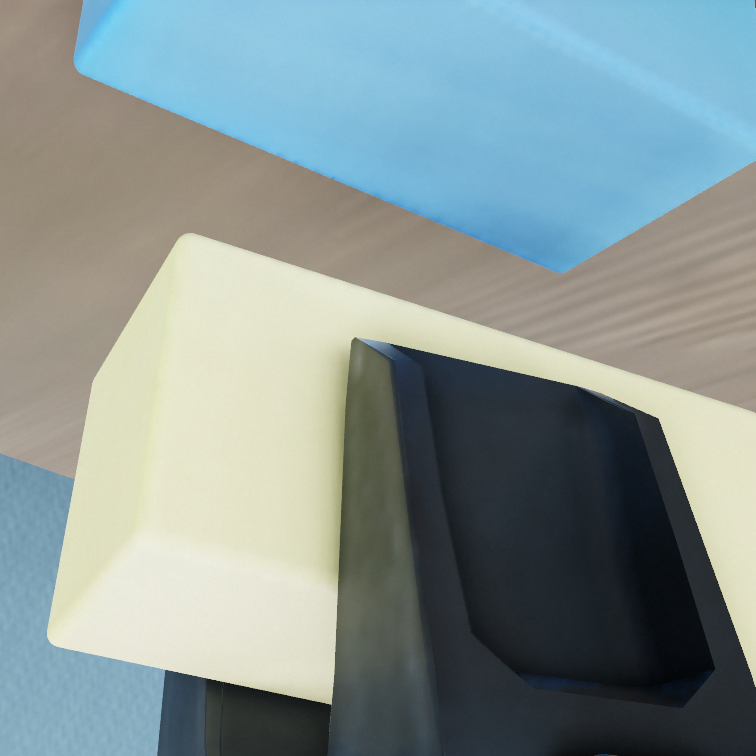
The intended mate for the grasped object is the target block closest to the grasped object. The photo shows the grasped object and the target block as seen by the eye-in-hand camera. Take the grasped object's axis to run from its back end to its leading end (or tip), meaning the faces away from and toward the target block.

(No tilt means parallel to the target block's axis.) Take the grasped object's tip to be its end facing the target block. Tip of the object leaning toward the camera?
No

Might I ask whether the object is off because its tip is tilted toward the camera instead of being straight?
No
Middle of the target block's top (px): (428, 113)

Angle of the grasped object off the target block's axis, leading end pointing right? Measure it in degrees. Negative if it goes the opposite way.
0

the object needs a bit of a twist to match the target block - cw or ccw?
cw

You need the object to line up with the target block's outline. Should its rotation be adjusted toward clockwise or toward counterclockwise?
It should be adjusted toward clockwise.
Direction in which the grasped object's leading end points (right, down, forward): [0.09, -0.86, 0.51]
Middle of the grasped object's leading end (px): (419, 393)
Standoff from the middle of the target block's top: 0.0192 m

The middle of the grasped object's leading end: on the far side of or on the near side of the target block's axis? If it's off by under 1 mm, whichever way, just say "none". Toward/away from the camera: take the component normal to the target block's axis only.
Far side

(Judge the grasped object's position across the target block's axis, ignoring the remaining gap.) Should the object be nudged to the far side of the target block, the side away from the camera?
No
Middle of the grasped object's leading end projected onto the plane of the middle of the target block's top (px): (421, 234)

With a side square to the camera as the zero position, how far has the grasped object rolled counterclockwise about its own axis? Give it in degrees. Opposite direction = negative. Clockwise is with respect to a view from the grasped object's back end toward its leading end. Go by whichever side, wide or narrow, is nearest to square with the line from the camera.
-28
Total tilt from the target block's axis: 5°
